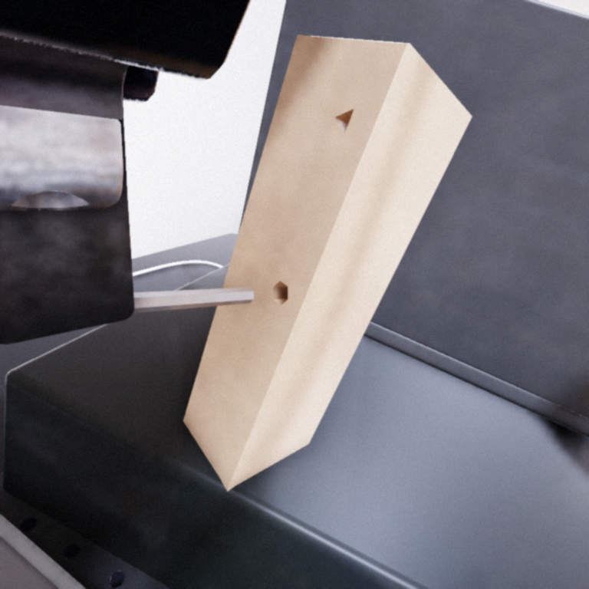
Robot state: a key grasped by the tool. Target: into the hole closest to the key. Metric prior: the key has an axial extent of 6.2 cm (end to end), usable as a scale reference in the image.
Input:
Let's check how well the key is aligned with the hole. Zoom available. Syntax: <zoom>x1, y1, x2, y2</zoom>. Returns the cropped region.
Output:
<zoom>140, 200, 330, 390</zoom>
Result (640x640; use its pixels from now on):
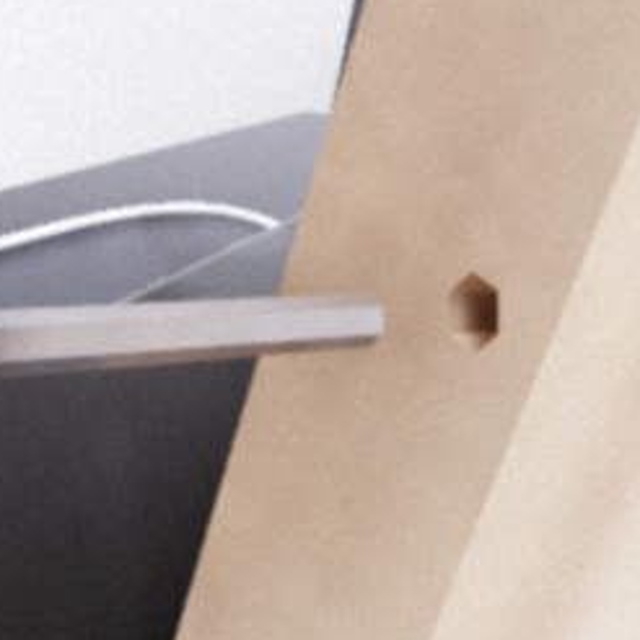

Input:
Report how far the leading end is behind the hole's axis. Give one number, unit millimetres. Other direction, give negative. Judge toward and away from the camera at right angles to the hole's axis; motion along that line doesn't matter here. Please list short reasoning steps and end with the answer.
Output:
Leading end at [369, 320], hole at [472, 313]
Gap along the axis ≈ 15.4 mm
Pushed straight in, it lands at [501, 312]
Its miss has a component of 28.4 px toward the viewer
Scale that way ≈ 7.71 px/mm
Offset = 28.4 / 7.71 = 3.7 mm
Answer: -3.7

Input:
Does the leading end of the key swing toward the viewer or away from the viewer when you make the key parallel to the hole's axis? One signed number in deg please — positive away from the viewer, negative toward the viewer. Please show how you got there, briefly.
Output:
If it were straight, the key would be seen about 51° from end-on
It's seen about 56° from end-on
Its rear end leans 56 - 51 = 5° away from the viewer, so its leading end points toward the viewer
Answer: +5

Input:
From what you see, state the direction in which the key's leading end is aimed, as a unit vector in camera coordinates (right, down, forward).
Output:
[0.75, -0.05, 0.66]

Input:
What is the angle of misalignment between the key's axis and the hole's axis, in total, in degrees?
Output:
6
